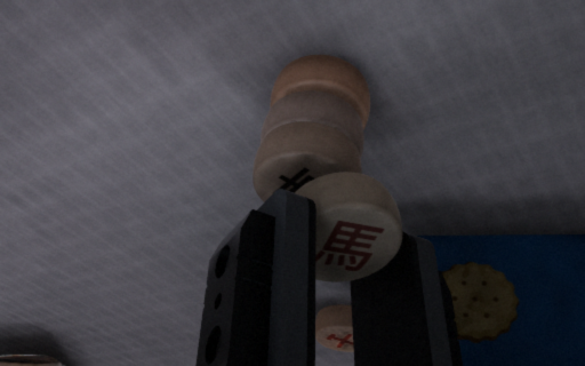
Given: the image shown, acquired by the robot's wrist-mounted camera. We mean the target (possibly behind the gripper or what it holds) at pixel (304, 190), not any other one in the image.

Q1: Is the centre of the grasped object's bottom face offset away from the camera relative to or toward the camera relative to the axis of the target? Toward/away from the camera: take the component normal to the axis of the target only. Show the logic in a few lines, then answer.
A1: Leading end at (337, 211), target at (304, 190)
Gap along the axis ≈ 5.4 mm
Pushed straight on, it lands at (339, 192)
Its miss has a component of 1.9 px toward the camera
Scale that way ≈ 2.73 px/mm
Offset = 1.9 / 2.73 = 0.7 mm
Final answer: toward
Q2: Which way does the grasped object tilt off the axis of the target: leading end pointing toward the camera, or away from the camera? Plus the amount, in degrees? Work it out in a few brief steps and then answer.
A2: Leading end at (337, 211)
10 mm back along its center line: (345, 245)
If it were straight, that would be at (333, 249)
The difference has a component of 4.3 px toward the camera
At about 2.63 px/mm, that's 4.3 / 2.63 = 1.6 mm
Its tail end leans asin(1.6 / 10) = 9° that way, so its leading end points away from the camera
Final answer: 9 degrees away
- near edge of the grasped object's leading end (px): (342, 169)
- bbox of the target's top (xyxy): [251, 153, 357, 221]
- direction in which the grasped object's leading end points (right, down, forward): [-0.10, -0.67, 0.74]
